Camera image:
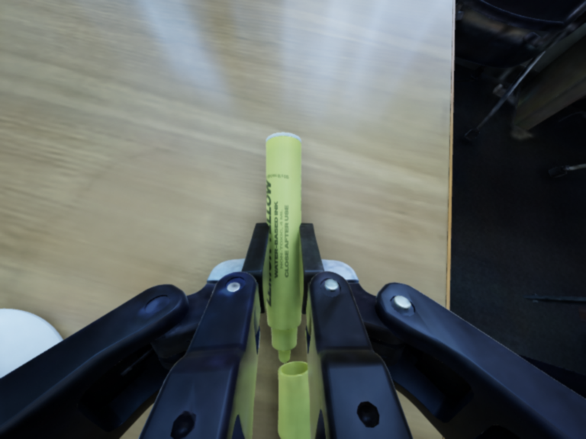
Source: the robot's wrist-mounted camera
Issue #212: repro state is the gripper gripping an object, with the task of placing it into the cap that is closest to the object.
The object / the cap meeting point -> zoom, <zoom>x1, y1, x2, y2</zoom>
<zoom>220, 290, 340, 410</zoom>
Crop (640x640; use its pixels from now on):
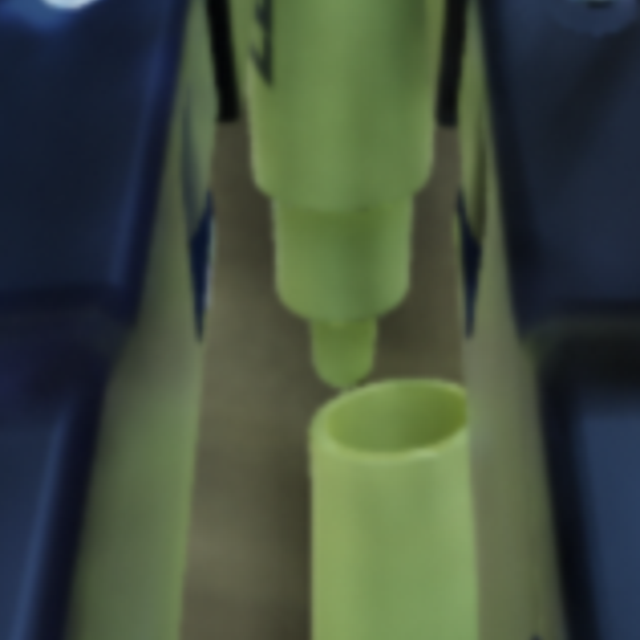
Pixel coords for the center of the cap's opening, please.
(398, 416)
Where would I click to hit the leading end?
(343, 389)
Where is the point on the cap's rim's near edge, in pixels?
(402, 451)
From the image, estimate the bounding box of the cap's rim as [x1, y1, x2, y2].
[325, 384, 471, 452]
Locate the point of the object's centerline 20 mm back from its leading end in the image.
(342, 159)
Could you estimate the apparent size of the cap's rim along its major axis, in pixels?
146
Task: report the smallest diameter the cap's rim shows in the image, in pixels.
66
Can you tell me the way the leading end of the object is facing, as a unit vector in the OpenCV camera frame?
[0.01, 1.00, -0.07]
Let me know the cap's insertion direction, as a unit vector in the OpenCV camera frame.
[0.08, 0.96, -0.28]
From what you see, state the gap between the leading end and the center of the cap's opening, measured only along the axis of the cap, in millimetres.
2.5
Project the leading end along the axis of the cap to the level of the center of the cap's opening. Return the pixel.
(345, 421)
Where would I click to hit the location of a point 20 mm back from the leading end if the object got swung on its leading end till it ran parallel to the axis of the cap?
(328, 145)
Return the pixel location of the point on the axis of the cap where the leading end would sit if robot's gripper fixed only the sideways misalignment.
(395, 384)
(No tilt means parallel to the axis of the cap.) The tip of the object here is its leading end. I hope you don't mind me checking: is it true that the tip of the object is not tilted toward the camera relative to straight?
Yes
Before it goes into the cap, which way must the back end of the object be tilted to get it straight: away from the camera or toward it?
The back end must be tilted 13° away from the camera.
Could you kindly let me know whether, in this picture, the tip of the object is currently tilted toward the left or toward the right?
The tip is tilted toward the left.
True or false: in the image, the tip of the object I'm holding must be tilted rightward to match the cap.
True
